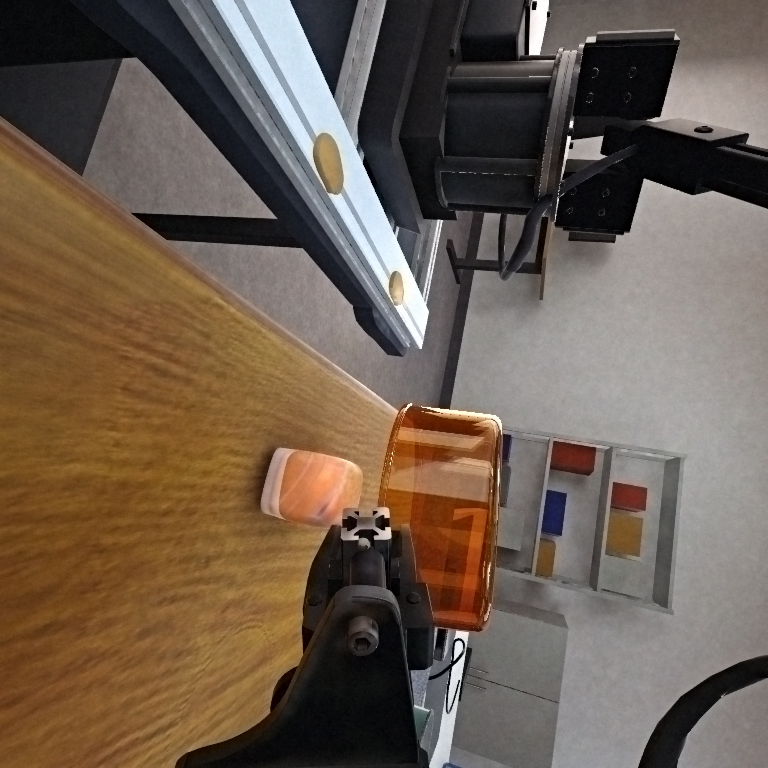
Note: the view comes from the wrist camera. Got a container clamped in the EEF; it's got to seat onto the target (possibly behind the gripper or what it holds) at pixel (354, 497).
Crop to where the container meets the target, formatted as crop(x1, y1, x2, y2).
crop(290, 350, 630, 690)
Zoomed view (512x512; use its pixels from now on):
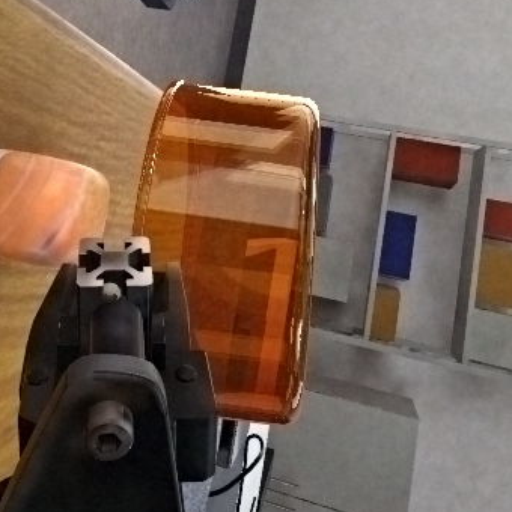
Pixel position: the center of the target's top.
(96, 221)
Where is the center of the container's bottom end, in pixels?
(162, 237)
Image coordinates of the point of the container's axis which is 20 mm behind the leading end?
(237, 246)
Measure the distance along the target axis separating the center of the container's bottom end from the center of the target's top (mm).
22.3
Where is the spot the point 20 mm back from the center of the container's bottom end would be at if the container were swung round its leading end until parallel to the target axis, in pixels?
(235, 253)
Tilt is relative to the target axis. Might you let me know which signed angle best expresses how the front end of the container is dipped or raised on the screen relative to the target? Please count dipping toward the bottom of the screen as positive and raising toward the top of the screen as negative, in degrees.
+5°
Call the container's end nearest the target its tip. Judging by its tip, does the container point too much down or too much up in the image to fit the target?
down
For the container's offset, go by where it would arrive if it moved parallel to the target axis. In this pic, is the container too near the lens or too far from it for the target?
Too near
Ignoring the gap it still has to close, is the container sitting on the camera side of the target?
Yes
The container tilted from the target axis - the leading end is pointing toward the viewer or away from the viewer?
Toward
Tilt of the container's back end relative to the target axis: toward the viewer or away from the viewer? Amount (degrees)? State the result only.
4° away
